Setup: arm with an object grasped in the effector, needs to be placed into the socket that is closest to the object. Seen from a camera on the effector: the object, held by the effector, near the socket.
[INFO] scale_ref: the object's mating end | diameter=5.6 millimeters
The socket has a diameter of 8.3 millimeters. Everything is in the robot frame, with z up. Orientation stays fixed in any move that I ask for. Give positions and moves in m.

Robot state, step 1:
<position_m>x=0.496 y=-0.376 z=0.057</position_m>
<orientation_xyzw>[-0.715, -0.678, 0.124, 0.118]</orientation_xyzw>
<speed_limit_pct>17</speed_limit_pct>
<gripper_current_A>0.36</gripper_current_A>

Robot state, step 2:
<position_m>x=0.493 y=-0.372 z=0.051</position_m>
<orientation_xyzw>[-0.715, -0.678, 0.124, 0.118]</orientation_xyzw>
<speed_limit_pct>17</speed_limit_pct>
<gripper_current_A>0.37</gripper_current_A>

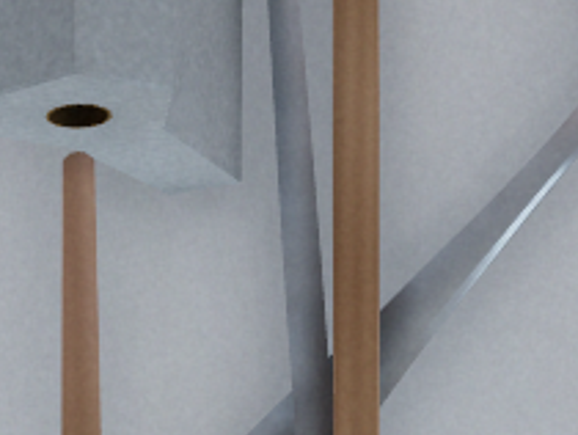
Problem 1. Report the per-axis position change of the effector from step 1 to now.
x=-0.003 y=0.004 z=-0.006

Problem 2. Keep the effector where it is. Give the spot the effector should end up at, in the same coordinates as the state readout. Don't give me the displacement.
x=0.493 y=-0.372 z=0.051
